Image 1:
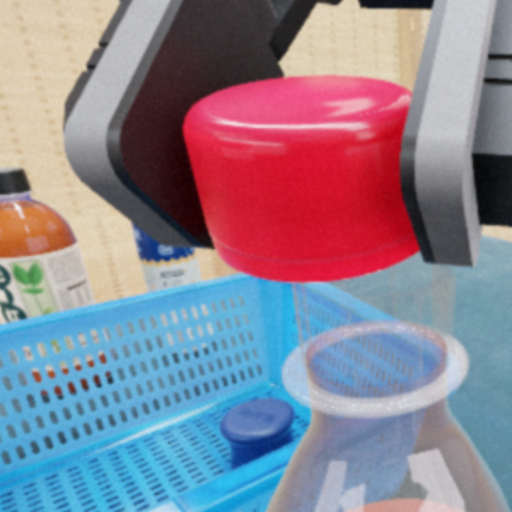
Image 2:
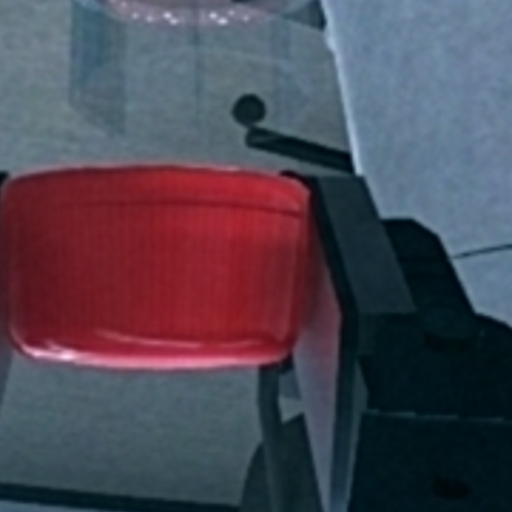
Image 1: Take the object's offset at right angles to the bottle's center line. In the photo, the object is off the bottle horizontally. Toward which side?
The left side
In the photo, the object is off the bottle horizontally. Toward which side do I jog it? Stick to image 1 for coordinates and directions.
The right side
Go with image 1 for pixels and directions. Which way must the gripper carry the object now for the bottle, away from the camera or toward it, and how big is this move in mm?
Away from the camera, 2.2 mm.
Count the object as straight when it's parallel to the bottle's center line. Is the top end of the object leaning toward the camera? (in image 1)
Yes
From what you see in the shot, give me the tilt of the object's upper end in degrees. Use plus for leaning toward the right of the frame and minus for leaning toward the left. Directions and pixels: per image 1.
-5.1°
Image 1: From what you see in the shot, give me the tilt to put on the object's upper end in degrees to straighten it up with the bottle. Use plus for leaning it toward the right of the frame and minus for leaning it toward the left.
5.1°
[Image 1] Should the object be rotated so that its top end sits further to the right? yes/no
yes
